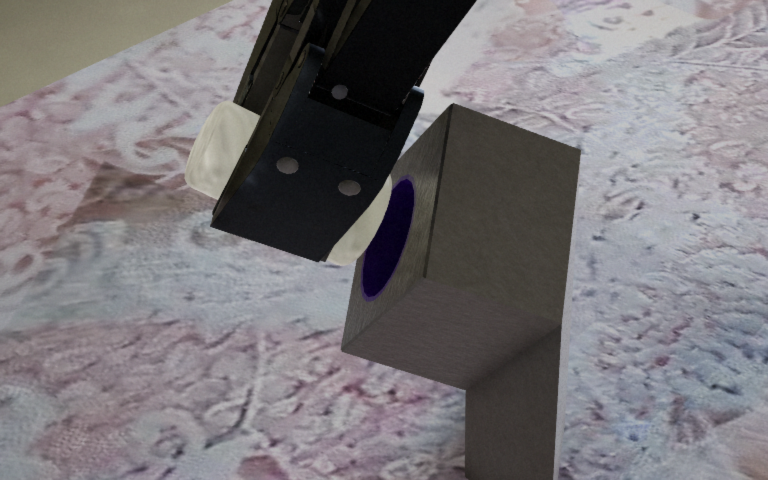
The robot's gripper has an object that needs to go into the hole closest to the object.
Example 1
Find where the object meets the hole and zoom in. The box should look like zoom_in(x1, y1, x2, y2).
zoom_in(190, 40, 560, 410)
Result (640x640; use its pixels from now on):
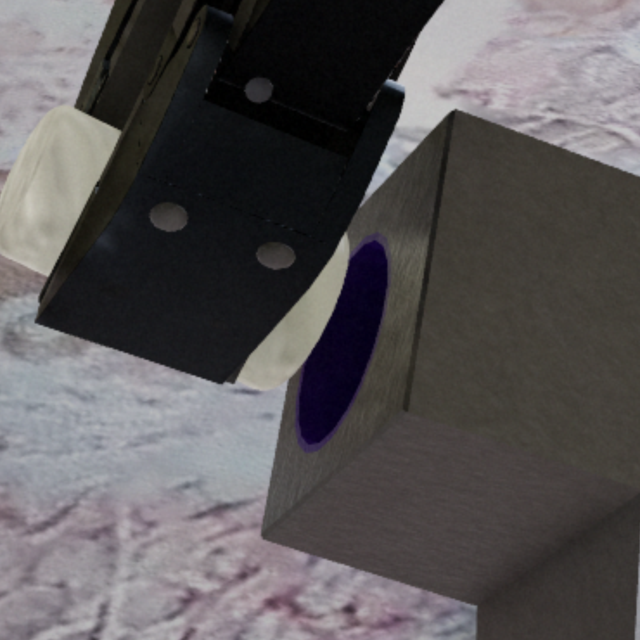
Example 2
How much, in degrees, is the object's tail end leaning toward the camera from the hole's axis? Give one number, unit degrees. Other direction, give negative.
+2
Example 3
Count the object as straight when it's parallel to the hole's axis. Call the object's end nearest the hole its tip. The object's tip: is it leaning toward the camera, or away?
away
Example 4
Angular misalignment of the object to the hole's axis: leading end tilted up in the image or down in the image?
down
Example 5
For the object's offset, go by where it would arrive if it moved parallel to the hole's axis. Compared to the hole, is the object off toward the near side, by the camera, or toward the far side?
Toward the far side, 8.6 mm.
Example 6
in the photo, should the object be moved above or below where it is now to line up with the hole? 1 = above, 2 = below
2
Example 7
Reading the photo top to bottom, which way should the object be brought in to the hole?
Toward the bottom
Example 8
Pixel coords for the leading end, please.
(306, 309)
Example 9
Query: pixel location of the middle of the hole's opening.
(342, 342)
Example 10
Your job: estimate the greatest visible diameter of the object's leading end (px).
184
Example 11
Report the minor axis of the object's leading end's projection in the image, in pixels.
55
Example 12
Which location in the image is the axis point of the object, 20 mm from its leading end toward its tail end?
(180, 249)
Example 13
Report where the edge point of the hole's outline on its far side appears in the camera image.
(314, 332)
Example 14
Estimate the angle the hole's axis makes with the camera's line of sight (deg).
74
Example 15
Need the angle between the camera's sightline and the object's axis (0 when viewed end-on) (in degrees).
73
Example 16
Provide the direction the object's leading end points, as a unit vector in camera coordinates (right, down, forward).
[0.86, 0.41, 0.31]
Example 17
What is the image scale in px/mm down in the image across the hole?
7.4
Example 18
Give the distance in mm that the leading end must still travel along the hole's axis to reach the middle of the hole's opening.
3.9 mm
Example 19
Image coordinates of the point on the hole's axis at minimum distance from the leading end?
(316, 333)
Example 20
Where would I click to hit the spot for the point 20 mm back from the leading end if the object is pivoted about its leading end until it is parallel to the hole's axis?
(172, 264)
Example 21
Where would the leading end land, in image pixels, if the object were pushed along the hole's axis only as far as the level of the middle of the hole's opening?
(331, 318)
